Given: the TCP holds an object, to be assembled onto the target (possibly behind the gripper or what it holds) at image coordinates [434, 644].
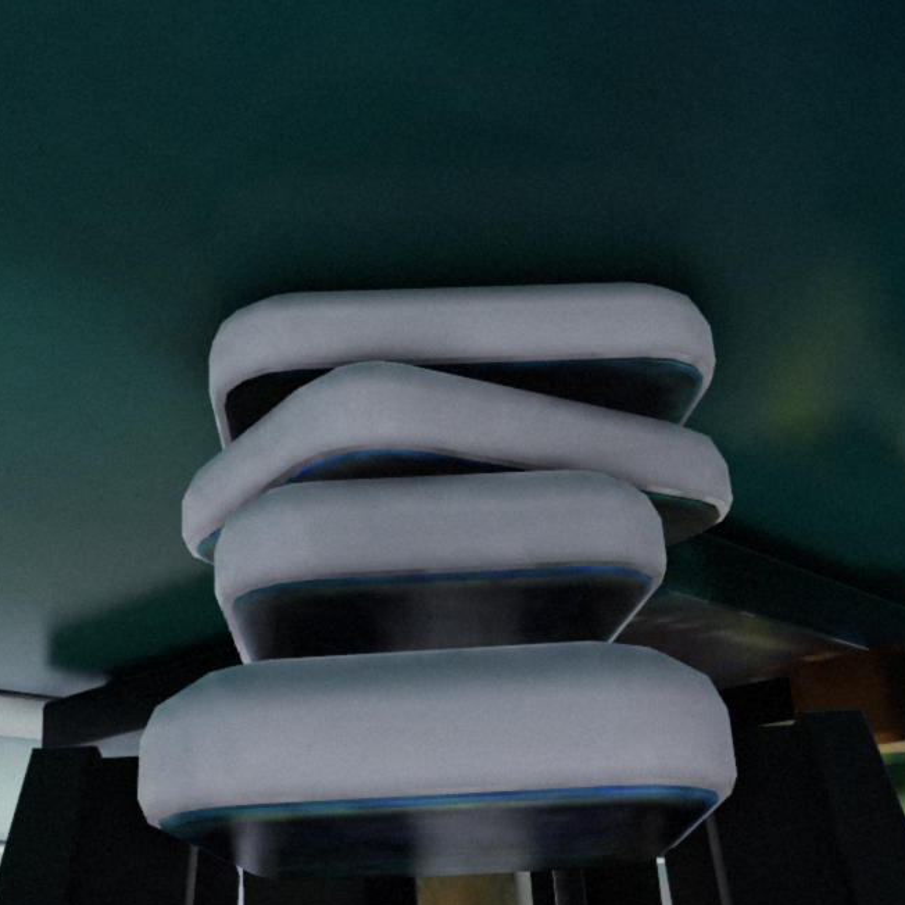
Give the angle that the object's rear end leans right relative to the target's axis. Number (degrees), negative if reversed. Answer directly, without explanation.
-1
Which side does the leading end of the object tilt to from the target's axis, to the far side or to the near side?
far side
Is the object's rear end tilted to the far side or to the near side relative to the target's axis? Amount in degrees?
2° to the near side
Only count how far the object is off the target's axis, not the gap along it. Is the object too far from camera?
No
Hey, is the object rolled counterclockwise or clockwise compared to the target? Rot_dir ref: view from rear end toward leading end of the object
counterclockwise
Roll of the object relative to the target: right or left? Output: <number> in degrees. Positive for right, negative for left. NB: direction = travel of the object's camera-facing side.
-6
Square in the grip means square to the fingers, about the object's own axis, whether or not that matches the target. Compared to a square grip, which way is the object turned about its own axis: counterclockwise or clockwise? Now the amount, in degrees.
3° counterclockwise
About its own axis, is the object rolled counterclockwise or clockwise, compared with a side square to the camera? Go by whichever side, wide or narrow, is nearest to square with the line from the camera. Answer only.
counterclockwise
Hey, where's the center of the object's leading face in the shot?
(441, 704)
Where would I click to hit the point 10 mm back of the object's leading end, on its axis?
(448, 837)
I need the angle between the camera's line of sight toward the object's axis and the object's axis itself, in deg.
77
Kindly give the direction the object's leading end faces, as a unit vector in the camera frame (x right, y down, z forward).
[-0.04, -0.93, 0.37]
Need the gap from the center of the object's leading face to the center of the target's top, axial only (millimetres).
9.0
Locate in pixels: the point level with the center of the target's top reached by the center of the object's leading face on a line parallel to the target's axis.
(433, 590)
